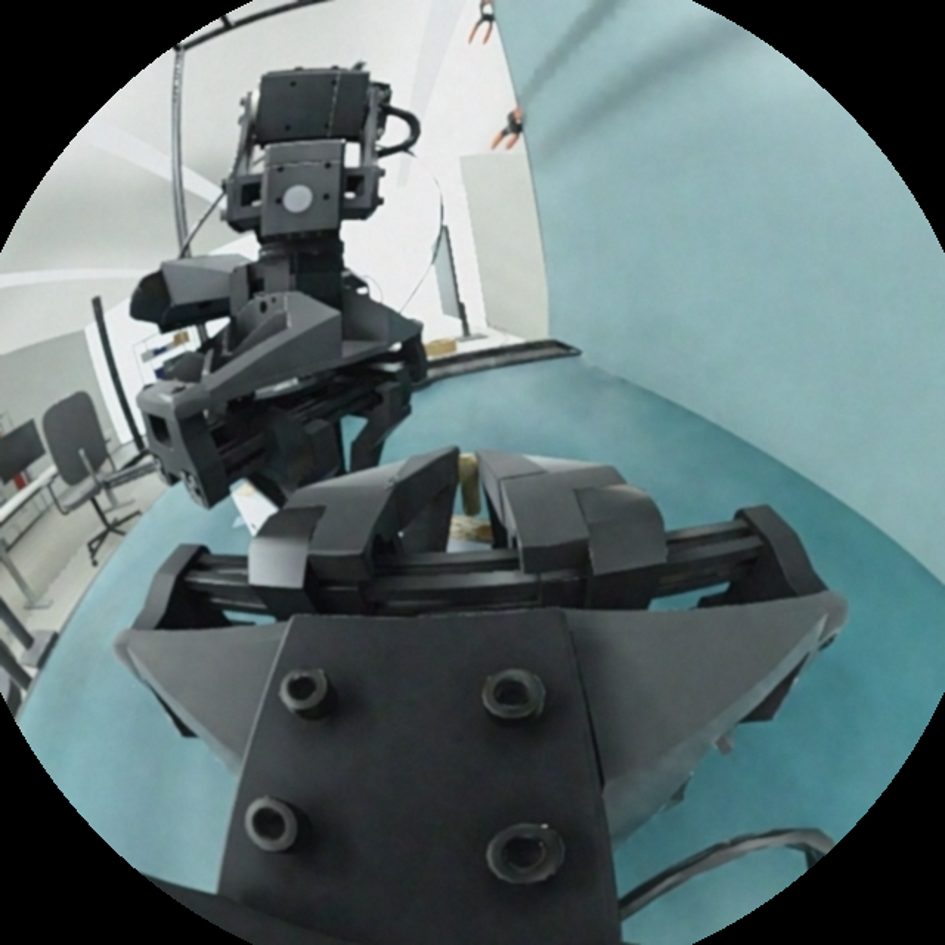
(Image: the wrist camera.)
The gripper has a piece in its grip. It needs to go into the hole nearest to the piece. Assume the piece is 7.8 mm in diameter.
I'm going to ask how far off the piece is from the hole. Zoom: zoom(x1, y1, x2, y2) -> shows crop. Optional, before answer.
zoom(410, 440, 560, 590)
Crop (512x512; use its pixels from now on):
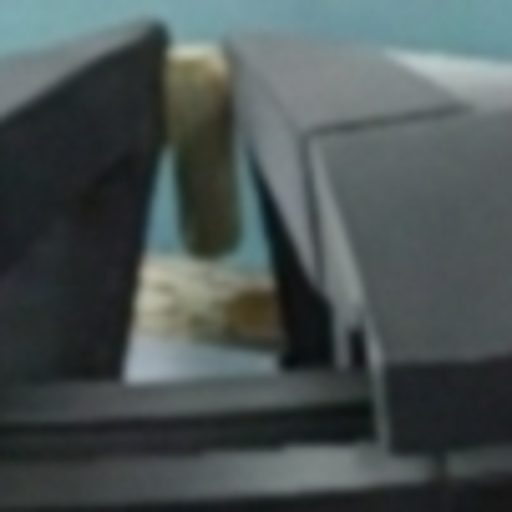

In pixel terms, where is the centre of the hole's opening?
(255, 309)

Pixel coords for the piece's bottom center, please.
(213, 253)

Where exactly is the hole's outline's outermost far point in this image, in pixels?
(251, 289)

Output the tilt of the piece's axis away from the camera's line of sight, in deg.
72

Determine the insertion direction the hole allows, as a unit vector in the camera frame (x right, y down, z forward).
[0.15, 0.86, 0.48]

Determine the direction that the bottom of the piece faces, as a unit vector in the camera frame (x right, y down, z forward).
[0.09, 0.98, 0.20]

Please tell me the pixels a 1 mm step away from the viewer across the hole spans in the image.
5.1

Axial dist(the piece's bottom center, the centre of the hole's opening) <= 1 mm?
no

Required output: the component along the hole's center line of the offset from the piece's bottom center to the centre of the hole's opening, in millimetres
7.1

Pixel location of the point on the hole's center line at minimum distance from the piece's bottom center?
(247, 263)

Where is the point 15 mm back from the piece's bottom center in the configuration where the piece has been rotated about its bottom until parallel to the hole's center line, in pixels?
(193, 148)

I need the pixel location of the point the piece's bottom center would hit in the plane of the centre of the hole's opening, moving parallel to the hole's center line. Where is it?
(221, 299)

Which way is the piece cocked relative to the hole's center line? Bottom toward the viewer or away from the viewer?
toward

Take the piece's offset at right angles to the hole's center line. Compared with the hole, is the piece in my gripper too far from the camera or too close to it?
It's too far from the camera.

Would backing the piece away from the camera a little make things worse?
Yes

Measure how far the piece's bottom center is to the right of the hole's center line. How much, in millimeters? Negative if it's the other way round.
-3.8

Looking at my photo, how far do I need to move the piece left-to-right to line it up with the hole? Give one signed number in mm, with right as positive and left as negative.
+3.8 mm

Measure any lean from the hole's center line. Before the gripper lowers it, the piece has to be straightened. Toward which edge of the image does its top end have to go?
Left

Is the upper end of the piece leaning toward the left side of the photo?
No
